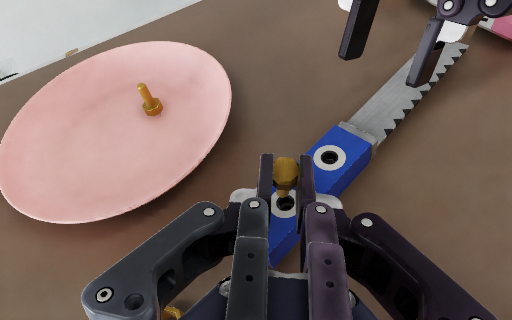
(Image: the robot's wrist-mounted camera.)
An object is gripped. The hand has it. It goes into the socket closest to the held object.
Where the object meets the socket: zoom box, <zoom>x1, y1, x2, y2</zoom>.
<zoom>240, 140, 340, 240</zoom>
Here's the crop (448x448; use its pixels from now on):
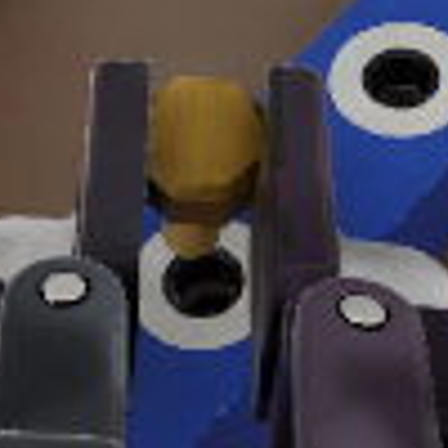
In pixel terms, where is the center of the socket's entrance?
[203, 281]
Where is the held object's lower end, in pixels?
[190, 235]
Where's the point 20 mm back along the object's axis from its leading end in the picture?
[198, 172]
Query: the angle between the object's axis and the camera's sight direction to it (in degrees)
22.9
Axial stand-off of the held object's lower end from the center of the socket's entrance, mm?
12.4 mm
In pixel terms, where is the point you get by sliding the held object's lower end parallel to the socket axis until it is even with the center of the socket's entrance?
[200, 282]
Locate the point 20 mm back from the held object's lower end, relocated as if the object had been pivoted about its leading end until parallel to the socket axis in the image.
[170, 151]
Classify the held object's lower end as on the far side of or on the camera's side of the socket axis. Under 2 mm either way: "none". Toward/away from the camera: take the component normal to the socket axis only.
none
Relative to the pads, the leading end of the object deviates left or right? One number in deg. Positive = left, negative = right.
-1.0
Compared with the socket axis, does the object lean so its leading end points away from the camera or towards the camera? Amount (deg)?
10.4° away
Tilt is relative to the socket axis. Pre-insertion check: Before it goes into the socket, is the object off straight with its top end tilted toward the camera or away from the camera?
Its top end is tilted 10.4° toward the camera.
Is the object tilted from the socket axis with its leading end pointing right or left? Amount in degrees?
7.8° left
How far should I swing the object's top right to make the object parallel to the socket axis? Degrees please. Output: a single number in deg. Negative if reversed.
-7.8
